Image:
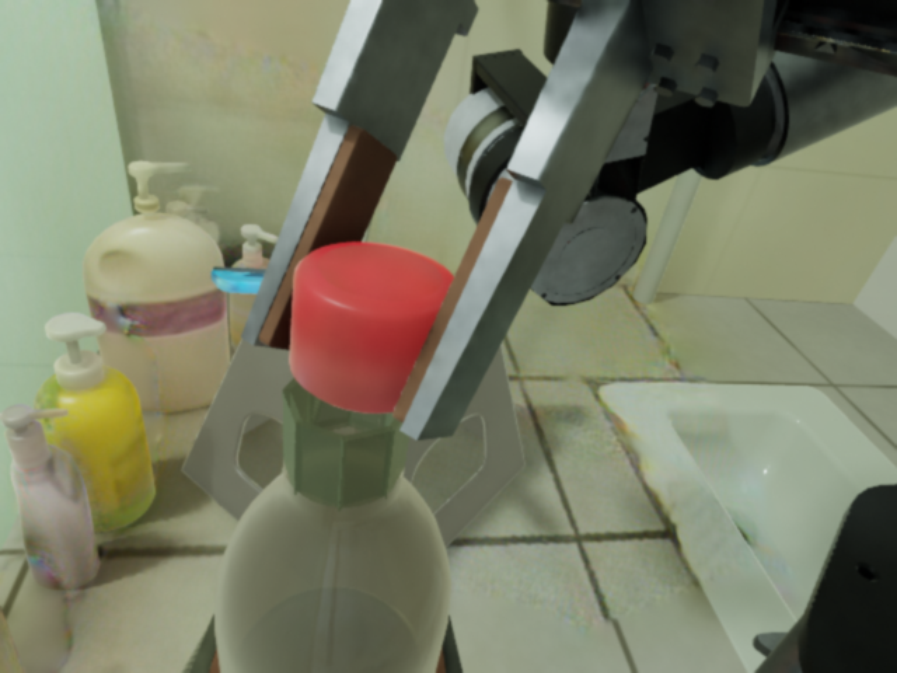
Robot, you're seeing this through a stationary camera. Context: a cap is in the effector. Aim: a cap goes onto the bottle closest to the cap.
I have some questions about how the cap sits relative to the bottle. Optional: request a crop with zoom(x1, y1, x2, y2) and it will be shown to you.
zoom(240, 240, 490, 490)
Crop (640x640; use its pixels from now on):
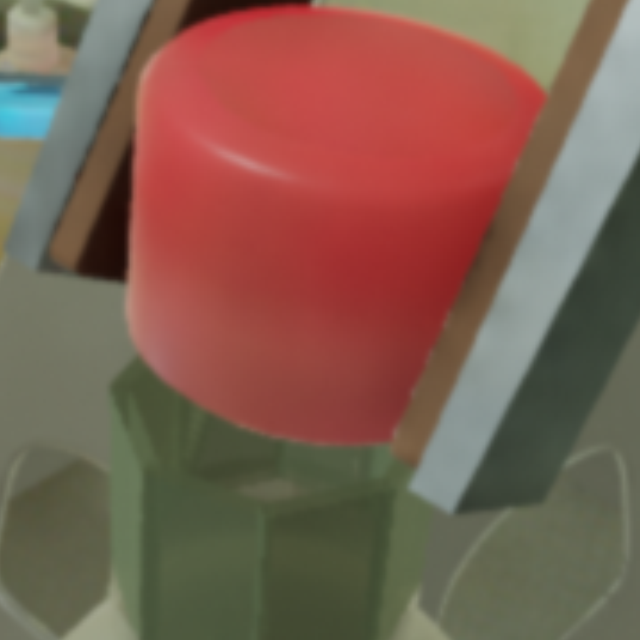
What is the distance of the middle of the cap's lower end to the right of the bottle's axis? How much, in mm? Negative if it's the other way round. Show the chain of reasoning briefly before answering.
Bottom at (326, 337), bottle at (280, 395)
Gap along the axis ≈ 1.8 mm
Pushed straight on, it lands at (324, 354)
Its miss has a component of 40.6 px to the right
Scale that way ≈ 12.66 px/mm
Offset = 40.6 / 12.66 = 3.2 mm
Answer: 3.2
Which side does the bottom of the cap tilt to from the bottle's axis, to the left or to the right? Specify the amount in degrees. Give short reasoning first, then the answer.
Bottom at (326, 337)
20 mm back along its center line: (355, 115)
If it were straight, that would be at (348, 123)
The difference has a component of 6.7 px to the right
At about 13.63 px/mm, that's 6.7 / 13.63 = 0.5 mm
Its top leans asin(0.5 / 20) = 1° that way, so its bottom points to the left
Answer: 1° left
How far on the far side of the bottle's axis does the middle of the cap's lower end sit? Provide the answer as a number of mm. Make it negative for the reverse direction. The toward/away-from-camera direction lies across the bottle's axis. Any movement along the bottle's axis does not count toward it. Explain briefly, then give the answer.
Bottom at (326, 337), bottle at (280, 395)
Gap along the axis ≈ 1.8 mm
Pushed straight on, it lands at (324, 354)
Its miss has a component of 44.3 px further from the camera
Scale that way ≈ 8.1 px/mm
Offset = 44.3 / 8.1 = 5.5 mm
Answer: 5.5
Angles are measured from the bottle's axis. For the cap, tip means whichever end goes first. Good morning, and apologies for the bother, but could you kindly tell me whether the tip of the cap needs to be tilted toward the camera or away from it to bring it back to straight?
Away
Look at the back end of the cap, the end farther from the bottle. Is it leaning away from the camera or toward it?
Away
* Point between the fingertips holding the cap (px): (275, 364)
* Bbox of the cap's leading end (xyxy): [132, 238, 512, 458]
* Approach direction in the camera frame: [-0.15, 0.81, 0.56]
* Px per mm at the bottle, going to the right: 12.9
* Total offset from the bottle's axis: 6.3 mm
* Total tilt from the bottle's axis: 4°
